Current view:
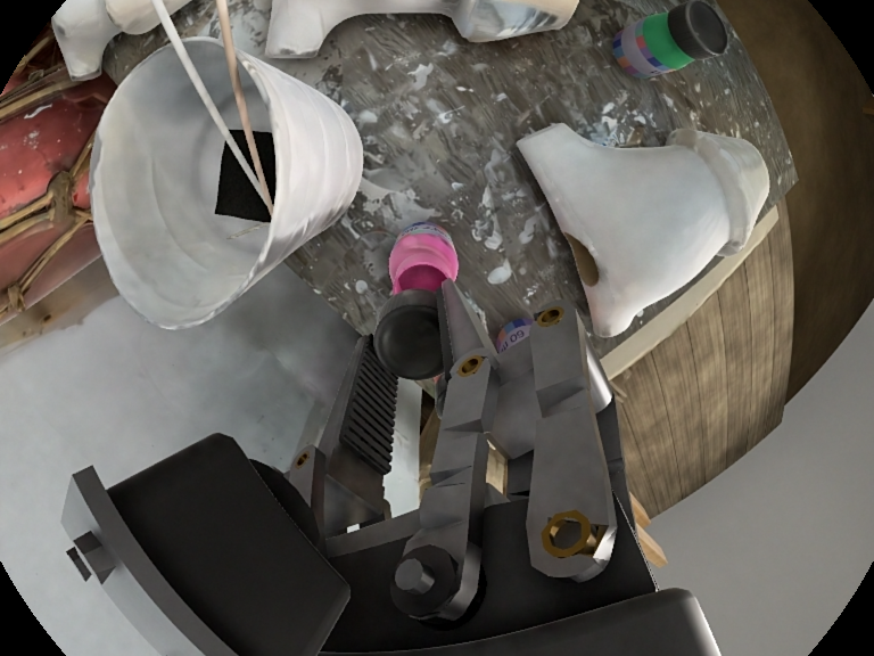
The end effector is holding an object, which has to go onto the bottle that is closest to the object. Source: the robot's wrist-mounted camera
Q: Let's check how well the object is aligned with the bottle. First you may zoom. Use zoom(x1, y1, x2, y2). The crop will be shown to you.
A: zoom(350, 220, 500, 370)
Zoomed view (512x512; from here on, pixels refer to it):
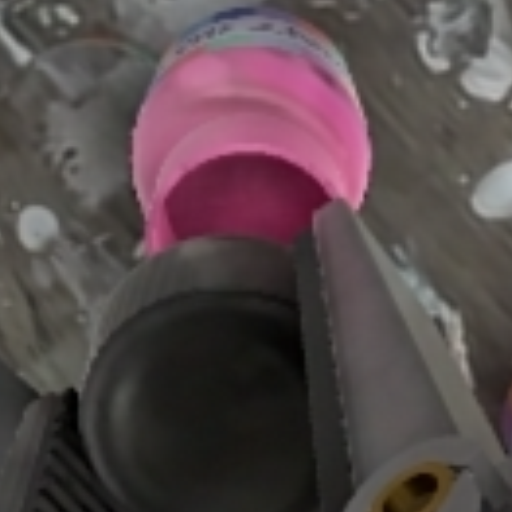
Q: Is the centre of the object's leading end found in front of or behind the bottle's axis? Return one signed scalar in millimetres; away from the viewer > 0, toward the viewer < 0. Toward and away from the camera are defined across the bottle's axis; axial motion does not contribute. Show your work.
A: Leading end at (230, 362), bottle at (248, 241)
Gap along the axis ≈ 15.1 mm
Pushed straight on, it lands at (233, 314)
Its miss has a component of 72.8 px away from the viewer
Scale that way ≈ 6.68 px/mm
Offset = 72.8 / 6.68 = 10.9 mm
Answer: 10.9
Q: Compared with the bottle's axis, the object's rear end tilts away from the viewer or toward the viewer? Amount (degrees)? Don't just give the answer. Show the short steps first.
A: If it were straight, the object would be seen about 26° from end-on
It's seen about 27° from end-on
Its rear end leans 27 - 26 = 1° away from the viewer, so its leading end points toward the viewer
Answer: 1° away
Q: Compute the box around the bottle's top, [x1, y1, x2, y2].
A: [144, 142, 351, 335]
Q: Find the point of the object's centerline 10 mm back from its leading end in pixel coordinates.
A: (230, 399)
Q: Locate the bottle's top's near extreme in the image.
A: (252, 141)
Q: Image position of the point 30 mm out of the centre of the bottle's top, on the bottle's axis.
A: (245, 334)
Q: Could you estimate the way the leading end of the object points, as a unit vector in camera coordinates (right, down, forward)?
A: [-0.04, -0.46, 0.89]
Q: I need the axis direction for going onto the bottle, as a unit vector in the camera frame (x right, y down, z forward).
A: [-0.03, -0.45, 0.89]
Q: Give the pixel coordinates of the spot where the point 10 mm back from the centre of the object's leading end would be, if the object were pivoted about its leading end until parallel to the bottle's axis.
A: (229, 398)
